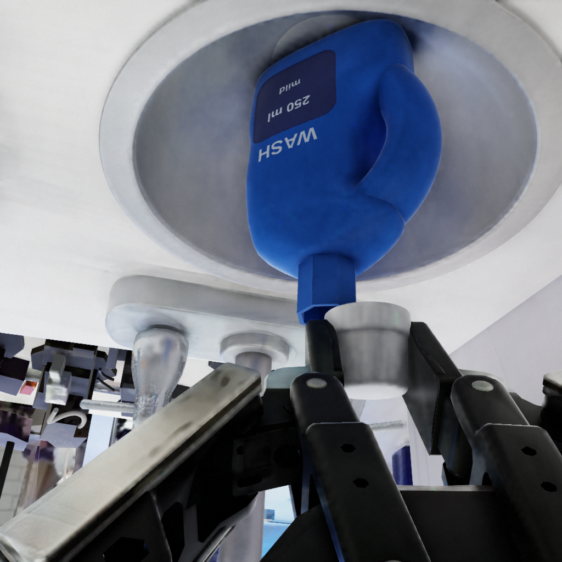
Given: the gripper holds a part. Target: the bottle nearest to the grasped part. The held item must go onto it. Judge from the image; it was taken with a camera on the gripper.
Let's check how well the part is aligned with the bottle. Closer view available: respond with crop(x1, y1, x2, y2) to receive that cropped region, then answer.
crop(260, 210, 530, 480)
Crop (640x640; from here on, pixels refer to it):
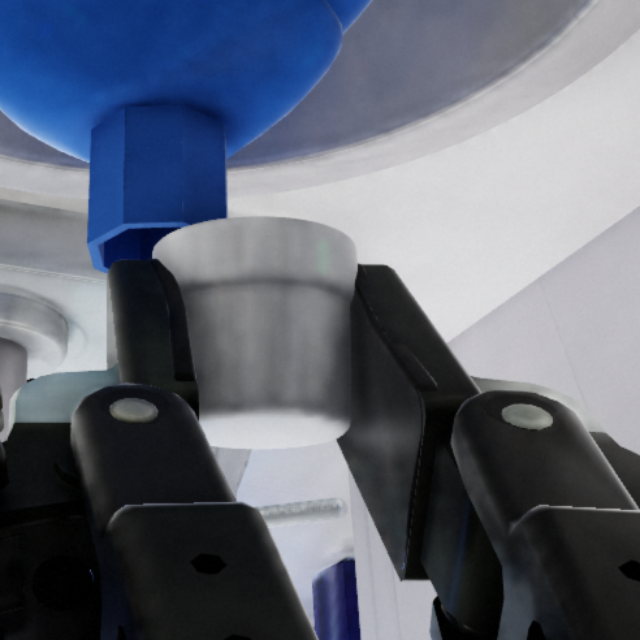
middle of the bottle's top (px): (159, 255)
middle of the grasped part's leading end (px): (253, 251)
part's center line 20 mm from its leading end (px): (258, 408)
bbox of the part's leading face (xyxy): [152, 214, 356, 282]
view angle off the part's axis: 71°
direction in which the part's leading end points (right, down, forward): [0.03, -0.92, 0.39]
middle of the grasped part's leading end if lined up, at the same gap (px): (159, 294)
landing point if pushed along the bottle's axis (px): (251, 209)
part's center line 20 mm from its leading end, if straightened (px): (259, 402)

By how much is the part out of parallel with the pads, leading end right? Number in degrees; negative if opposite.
1

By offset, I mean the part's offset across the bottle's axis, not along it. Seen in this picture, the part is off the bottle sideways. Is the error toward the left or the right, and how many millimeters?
Toward the right, 12 mm

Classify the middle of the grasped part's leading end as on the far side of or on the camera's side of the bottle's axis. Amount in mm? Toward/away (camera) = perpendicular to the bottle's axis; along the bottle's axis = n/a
camera's side, 13 mm

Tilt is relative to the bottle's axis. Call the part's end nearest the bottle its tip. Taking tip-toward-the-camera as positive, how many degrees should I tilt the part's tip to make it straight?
-7 degrees

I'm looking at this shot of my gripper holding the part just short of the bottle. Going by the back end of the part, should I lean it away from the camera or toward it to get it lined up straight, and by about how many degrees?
Toward the camera, 7°
